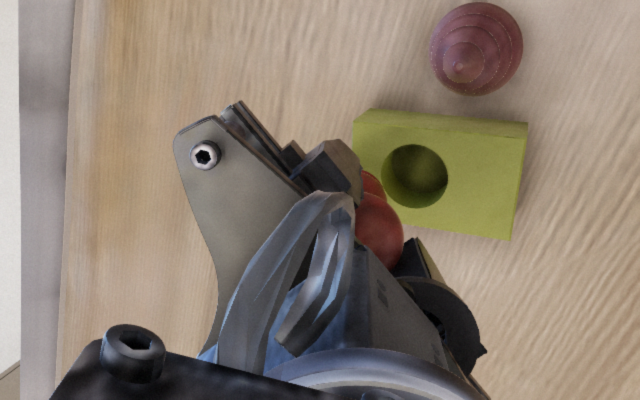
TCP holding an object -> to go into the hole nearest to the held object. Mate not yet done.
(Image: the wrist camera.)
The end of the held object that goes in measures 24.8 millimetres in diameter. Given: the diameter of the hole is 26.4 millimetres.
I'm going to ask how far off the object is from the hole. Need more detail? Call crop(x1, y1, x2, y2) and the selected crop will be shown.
crop(250, 90, 490, 330)
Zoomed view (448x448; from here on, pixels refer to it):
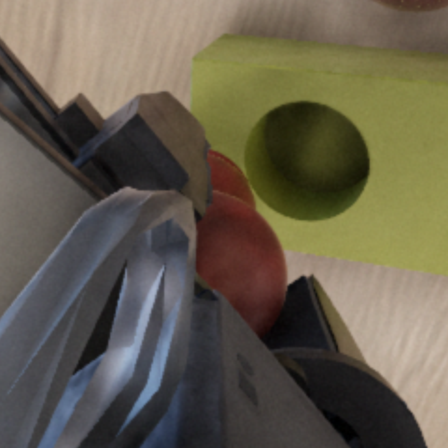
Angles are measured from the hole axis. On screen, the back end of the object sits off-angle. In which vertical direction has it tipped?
Up
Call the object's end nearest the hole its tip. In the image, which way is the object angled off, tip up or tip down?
Tip down
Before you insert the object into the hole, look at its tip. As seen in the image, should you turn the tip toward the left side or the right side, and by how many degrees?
The right side, 18 degrees
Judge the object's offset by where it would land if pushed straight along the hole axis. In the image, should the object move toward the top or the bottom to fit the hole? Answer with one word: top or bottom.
top
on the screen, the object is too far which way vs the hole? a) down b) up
a
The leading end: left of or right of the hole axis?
left
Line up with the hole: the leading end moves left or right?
right
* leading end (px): [192, 205]
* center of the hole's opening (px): [305, 162]
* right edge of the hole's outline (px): [369, 170]
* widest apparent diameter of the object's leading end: 121 px
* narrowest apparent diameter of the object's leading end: 116 px
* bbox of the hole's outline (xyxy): [244, 101, 369, 221]
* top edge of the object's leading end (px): [193, 145]
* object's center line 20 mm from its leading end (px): [194, 232]
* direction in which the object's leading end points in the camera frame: [0.04, -0.25, 0.97]
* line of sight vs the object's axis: 15°
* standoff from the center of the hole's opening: 17.1 mm
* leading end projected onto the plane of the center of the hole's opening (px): [215, 177]
